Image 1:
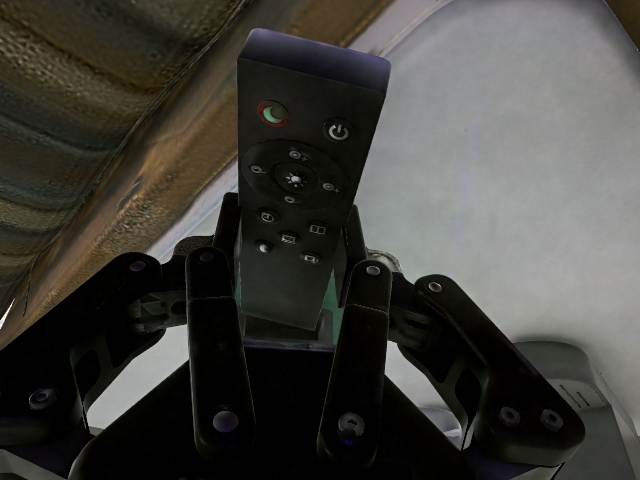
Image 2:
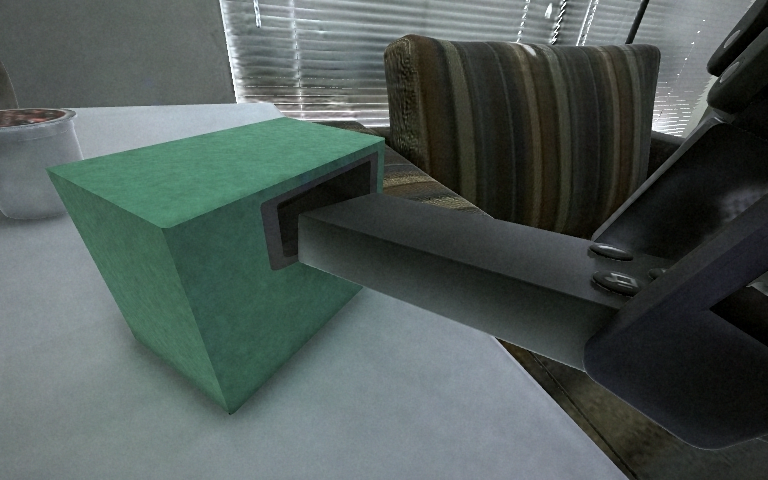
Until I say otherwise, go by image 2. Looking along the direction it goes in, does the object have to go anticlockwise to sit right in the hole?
Yes
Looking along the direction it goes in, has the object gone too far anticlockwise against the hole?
No
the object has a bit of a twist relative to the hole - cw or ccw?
cw
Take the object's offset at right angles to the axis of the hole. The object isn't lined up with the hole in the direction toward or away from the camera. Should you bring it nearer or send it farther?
Nearer
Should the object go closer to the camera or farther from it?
Closer
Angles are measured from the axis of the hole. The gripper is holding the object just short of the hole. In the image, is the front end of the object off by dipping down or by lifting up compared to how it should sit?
down
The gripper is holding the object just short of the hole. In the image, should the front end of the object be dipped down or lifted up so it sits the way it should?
up
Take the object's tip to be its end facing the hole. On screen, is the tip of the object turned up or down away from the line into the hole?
down
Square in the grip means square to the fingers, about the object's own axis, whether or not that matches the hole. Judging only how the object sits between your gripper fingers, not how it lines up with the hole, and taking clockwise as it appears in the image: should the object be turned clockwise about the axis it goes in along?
No
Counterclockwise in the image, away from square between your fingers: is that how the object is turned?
No
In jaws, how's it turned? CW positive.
+11°
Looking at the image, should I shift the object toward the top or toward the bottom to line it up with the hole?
Shift it toward the top of the image.
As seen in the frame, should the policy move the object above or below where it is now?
Above
